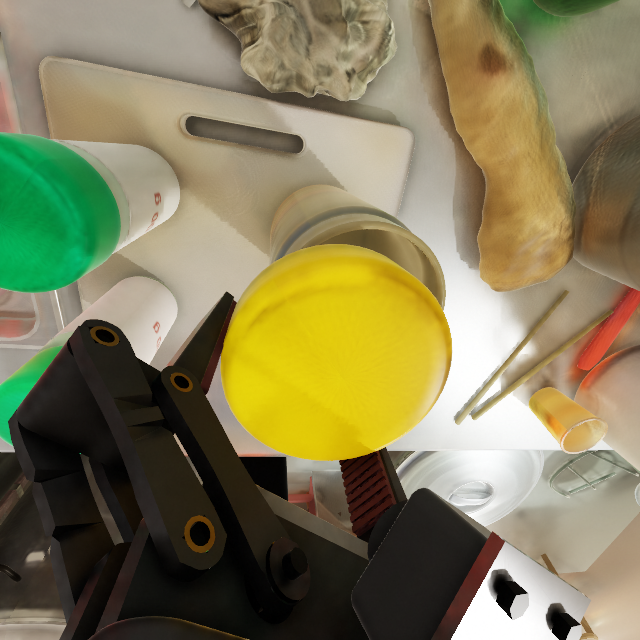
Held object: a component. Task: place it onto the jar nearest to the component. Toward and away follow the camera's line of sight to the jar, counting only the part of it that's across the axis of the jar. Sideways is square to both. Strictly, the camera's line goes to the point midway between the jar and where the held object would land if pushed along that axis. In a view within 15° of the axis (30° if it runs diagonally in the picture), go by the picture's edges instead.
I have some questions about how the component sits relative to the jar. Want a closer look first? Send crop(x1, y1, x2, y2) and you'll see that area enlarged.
crop(140, 80, 510, 450)
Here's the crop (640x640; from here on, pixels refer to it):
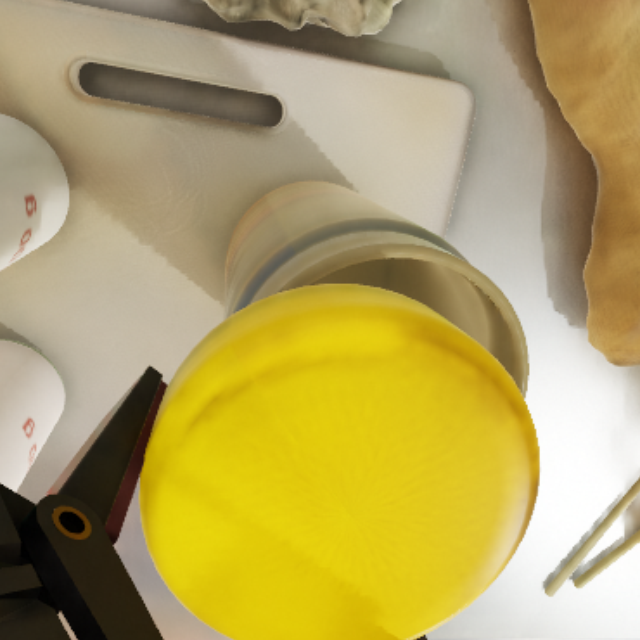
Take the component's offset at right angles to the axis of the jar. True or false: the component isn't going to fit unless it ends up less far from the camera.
True
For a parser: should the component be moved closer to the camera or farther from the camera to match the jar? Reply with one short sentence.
It should be moved closer to the camera.
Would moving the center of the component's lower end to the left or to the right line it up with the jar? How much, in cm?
Right, 1.96 cm
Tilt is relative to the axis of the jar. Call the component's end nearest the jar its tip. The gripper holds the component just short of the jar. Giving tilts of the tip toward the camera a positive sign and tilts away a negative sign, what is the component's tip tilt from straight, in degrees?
-3.0°
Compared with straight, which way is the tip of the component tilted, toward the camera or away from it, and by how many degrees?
Away from the camera, 3.0°
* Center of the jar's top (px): (384, 400)
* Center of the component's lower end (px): (330, 456)
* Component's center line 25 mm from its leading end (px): (347, 508)
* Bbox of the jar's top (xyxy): [231, 245, 528, 522]
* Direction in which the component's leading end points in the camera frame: [-0.12, -0.40, 0.91]
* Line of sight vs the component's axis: 29.7 degrees
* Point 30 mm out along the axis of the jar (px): (414, 455)
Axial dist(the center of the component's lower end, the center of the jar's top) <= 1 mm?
No
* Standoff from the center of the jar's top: 1.41 cm
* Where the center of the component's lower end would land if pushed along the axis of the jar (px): (322, 431)
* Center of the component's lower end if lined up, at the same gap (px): (397, 423)
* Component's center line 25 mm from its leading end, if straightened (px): (348, 513)
